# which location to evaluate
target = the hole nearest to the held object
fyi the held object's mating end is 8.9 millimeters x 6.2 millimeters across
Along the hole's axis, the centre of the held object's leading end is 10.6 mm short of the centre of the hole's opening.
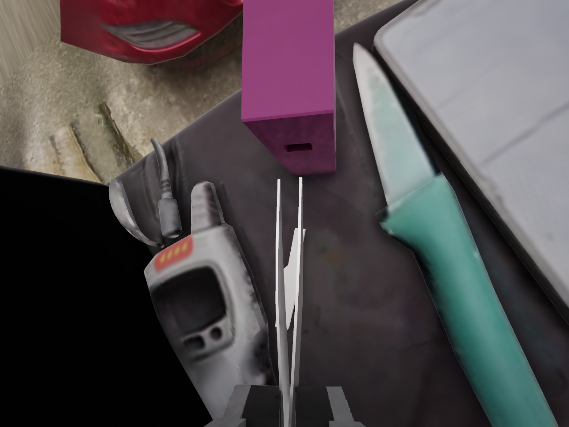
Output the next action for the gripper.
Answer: Tilt the held object's tail end 6.0° away from the camera, pivoting on its leading end. Shift the held object 0.0028 m right and 0.0019 m towards the camera. Then push it straight in.

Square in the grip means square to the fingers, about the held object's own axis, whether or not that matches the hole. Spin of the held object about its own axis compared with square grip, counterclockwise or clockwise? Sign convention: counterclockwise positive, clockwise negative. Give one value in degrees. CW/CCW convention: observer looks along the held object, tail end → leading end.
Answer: 13.2
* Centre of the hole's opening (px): (298, 147)
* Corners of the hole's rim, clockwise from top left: (281, 145), (311, 142), (313, 150), (286, 151)
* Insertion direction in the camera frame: [0.01, -1.00, 0.05]
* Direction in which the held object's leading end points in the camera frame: [0.00, -0.99, 0.16]
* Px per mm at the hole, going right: 2.8
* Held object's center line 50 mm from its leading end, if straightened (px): (289, 320)
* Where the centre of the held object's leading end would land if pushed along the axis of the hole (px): (290, 149)
